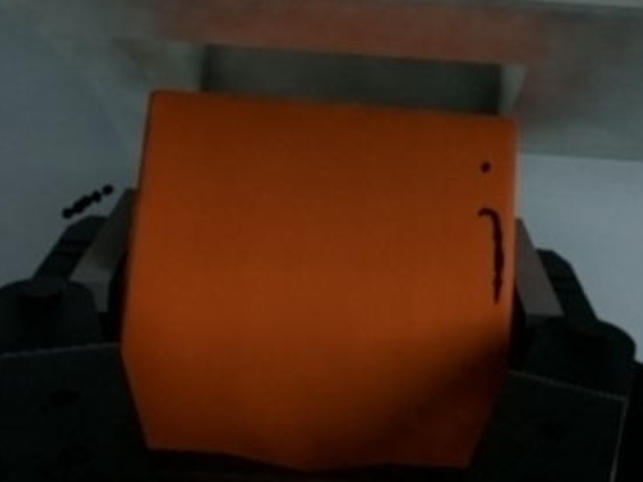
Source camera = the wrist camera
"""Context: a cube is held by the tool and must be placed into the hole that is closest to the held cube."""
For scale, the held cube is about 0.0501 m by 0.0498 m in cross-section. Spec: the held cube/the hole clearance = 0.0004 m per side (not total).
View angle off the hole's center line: 77.9°
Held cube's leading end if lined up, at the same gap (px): (331, 116)
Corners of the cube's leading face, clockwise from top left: (148, 85), (519, 115), (465, 172), (189, 151)
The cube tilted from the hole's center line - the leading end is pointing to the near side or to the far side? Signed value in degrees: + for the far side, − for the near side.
+1.0
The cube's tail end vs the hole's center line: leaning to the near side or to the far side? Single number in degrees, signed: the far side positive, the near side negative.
-1.0
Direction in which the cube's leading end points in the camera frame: [0.07, -0.96, 0.27]
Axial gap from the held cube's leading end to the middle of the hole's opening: 2.8 mm
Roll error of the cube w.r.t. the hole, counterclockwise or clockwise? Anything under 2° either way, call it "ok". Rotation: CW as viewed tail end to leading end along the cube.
Clockwise
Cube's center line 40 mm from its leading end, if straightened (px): (306, 403)
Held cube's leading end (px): (331, 136)
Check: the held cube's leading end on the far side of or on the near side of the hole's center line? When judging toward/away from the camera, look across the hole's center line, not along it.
Far side
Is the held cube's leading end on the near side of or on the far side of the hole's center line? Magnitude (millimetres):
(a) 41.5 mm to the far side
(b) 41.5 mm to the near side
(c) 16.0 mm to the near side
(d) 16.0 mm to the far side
d
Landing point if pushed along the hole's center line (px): (333, 118)
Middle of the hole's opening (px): (333, 97)
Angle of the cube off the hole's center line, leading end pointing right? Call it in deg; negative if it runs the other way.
-0.7
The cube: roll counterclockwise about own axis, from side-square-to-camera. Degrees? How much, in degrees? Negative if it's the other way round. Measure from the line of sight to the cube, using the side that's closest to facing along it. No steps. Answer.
-0.4
